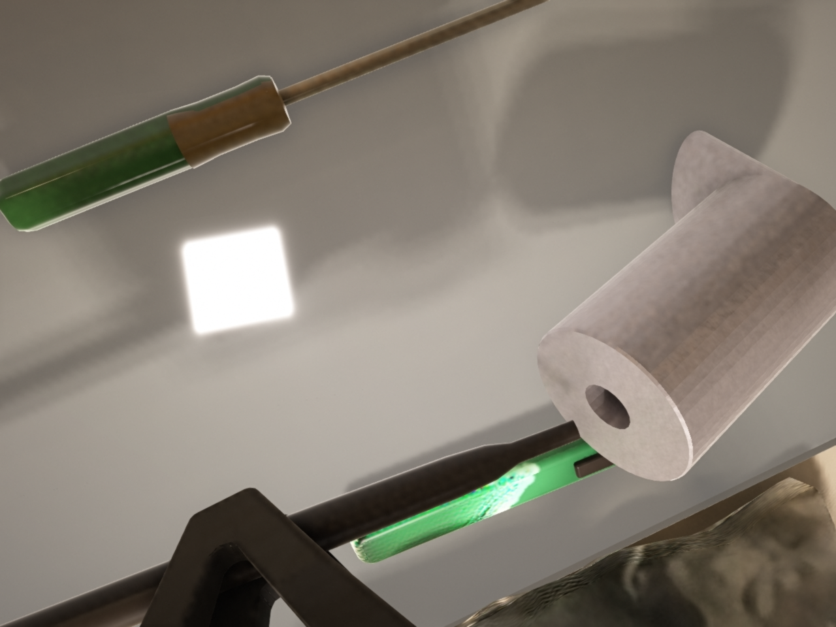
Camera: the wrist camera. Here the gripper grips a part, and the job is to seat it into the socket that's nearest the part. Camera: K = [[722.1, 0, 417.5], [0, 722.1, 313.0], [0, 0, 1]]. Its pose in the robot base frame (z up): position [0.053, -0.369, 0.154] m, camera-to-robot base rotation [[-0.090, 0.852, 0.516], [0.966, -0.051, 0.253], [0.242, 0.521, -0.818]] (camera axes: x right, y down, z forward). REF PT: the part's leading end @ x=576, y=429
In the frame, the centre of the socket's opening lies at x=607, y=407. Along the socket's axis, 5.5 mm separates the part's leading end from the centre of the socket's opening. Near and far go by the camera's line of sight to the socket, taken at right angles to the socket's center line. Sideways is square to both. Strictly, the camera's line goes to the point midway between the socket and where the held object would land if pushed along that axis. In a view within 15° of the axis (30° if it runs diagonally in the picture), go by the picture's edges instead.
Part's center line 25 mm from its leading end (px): x=457, y=474
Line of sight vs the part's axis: 82 deg
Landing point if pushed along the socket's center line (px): x=594, y=412
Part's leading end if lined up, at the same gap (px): x=588, y=424
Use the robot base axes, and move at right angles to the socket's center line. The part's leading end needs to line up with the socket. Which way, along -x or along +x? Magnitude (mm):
4.0 mm -x
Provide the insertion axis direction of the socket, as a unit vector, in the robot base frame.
[-0.35, 0.84, -0.42]
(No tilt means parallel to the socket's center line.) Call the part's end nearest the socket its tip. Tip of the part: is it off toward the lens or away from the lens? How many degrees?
Toward the lens, 17°
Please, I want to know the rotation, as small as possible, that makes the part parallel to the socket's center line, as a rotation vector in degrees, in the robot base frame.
[-25, -11, -1]
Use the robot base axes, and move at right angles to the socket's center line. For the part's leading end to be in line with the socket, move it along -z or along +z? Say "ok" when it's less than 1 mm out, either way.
+z
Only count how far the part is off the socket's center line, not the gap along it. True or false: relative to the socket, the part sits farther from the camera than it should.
True
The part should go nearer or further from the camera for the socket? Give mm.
Nearer, 5.2 mm.
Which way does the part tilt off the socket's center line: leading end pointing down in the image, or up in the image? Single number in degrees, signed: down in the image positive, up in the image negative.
+22
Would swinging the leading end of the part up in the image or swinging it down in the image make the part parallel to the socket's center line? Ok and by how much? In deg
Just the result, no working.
22 deg up
